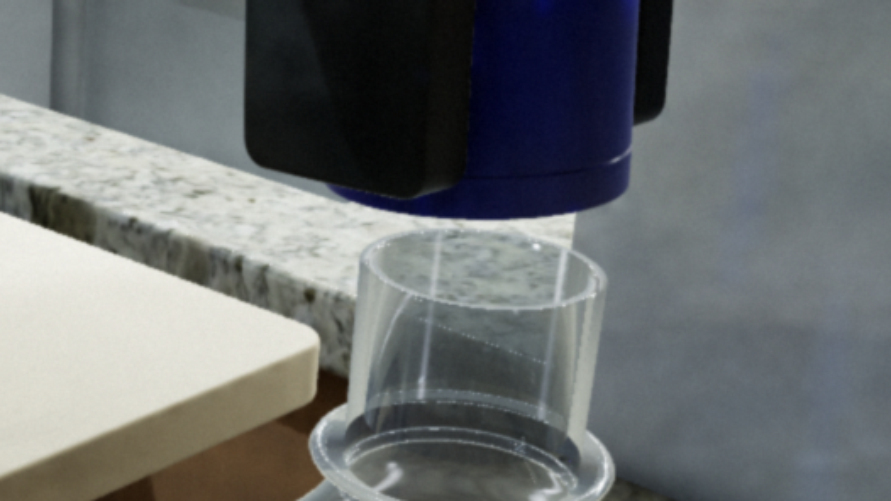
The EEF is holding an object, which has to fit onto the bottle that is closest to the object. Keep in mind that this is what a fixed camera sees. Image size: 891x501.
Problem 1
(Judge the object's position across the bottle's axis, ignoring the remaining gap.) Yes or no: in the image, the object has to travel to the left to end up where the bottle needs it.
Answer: No

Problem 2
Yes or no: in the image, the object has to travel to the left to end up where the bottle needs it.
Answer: No
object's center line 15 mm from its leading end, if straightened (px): (491, 30)
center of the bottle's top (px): (482, 268)
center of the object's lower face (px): (474, 180)
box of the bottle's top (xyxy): [358, 227, 607, 313]

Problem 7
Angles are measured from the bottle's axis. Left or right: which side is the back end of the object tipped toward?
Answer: Left

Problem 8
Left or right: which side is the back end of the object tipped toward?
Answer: Left
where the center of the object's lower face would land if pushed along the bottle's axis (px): (465, 264)
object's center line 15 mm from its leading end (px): (480, 28)

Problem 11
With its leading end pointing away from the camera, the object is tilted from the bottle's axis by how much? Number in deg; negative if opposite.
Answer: -2

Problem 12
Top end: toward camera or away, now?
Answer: away
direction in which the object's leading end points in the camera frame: [0.00, 0.92, 0.40]
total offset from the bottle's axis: 2.0 mm
